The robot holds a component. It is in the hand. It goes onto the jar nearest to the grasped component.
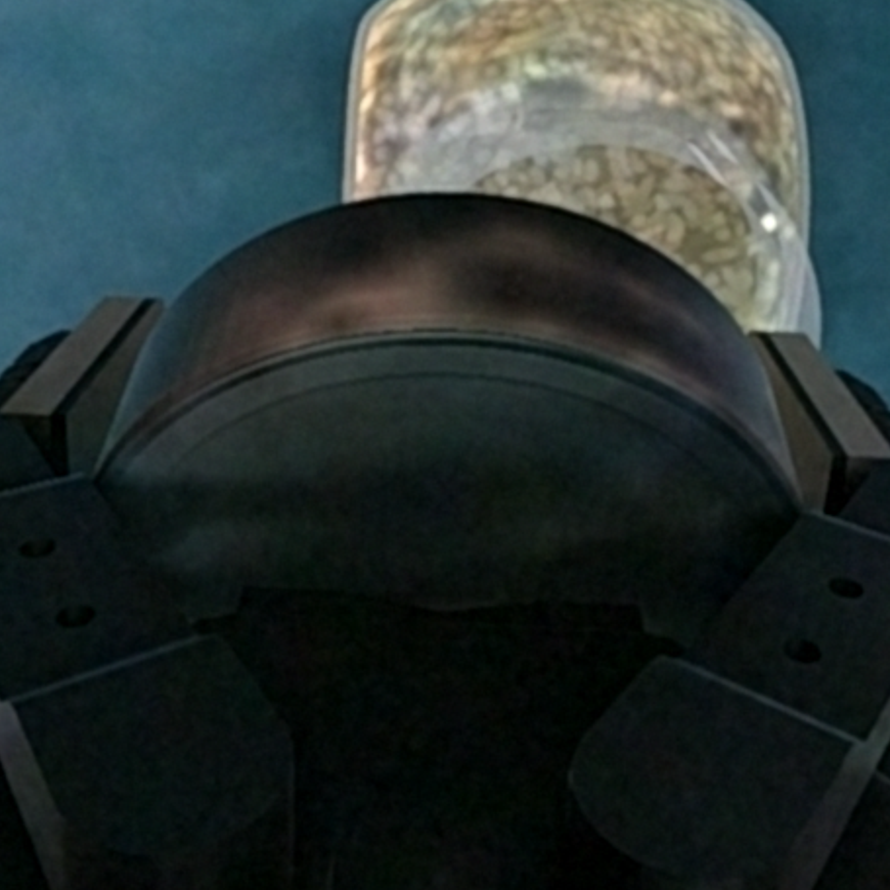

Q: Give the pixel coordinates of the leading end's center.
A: (451, 463)
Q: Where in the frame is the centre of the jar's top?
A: (591, 346)
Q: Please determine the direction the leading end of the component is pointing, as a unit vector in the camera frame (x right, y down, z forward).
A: [0.01, -0.55, 0.83]
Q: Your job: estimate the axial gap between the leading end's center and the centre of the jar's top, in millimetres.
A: 34.5 mm
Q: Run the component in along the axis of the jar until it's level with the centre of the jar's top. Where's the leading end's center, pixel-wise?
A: (451, 331)
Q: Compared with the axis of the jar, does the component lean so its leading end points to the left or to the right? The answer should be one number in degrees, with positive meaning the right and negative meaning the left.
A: +4
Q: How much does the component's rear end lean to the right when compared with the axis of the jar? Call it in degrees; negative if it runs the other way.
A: -4
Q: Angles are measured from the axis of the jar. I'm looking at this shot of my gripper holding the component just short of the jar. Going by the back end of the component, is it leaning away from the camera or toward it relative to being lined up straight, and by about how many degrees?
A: Away from the camera, 14°
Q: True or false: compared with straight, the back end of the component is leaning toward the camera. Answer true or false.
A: false
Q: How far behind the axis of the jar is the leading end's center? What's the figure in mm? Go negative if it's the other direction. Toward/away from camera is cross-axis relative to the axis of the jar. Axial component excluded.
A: -4.8
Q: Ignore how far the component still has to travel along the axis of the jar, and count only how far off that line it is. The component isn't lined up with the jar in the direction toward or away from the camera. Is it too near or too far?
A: Too near
